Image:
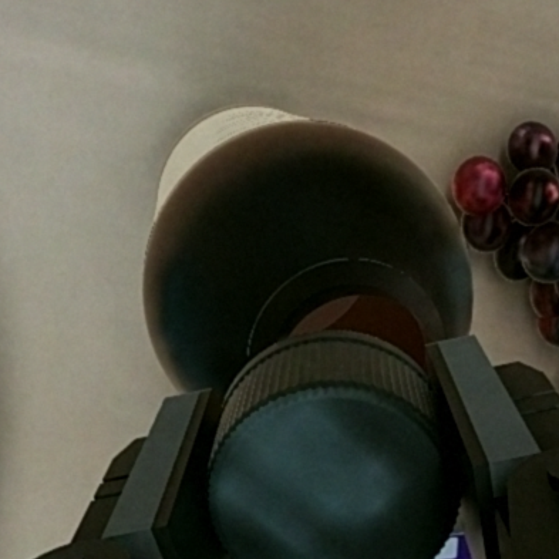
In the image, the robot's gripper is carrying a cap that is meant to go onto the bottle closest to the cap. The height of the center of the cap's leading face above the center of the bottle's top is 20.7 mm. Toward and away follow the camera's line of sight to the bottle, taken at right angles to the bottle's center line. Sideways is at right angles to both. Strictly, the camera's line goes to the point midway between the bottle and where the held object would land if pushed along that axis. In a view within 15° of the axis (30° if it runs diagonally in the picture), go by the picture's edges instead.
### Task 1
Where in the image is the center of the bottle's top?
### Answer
(349, 362)

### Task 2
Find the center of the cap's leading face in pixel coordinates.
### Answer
(333, 439)

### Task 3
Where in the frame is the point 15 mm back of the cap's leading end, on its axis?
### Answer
(334, 494)

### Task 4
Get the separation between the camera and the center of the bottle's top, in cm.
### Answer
12.2 cm

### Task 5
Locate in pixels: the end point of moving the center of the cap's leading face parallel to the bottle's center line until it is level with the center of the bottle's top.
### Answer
(309, 386)

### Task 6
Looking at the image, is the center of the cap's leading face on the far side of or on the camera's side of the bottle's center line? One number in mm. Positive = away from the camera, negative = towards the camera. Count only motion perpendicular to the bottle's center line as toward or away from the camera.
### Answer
0.3

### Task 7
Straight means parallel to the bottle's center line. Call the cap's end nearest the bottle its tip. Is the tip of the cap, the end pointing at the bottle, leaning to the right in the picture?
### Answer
Yes

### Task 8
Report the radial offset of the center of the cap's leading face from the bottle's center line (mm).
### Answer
7.4 mm
